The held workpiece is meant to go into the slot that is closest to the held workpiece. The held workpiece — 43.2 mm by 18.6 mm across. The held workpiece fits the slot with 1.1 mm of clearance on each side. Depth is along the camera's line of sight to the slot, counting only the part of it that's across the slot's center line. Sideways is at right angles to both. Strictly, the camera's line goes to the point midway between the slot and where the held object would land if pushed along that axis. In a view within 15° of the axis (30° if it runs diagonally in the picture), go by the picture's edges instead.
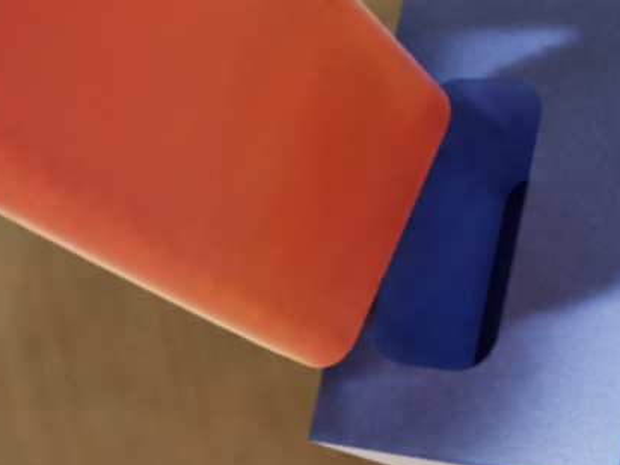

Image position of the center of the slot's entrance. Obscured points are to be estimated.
(456, 220)
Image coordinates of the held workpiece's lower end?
(351, 219)
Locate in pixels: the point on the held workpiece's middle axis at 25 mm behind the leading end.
(243, 138)
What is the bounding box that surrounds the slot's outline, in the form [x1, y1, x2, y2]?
[374, 77, 540, 370]
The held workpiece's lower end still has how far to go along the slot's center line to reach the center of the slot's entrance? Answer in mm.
12 mm
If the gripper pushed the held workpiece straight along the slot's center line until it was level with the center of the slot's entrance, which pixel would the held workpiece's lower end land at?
(390, 247)
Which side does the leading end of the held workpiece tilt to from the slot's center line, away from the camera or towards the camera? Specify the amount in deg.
towards, 1 degree
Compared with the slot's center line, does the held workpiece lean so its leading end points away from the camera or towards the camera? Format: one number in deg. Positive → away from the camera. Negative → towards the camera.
-1
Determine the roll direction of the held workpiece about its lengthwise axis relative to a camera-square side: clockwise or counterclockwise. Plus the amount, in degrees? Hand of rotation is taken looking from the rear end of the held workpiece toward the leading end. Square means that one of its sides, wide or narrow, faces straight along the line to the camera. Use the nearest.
counterclockwise, 15 degrees
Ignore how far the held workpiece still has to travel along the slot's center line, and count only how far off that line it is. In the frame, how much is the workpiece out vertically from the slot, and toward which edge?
9 mm, toward the bottom edge
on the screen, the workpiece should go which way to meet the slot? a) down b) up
b
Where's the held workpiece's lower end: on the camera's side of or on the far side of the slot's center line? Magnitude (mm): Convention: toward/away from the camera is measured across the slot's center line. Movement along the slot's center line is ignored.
far side, 6 mm
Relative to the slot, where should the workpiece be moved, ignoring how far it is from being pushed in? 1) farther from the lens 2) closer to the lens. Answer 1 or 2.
2
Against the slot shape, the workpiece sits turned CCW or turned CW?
CW
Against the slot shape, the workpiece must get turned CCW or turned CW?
CCW
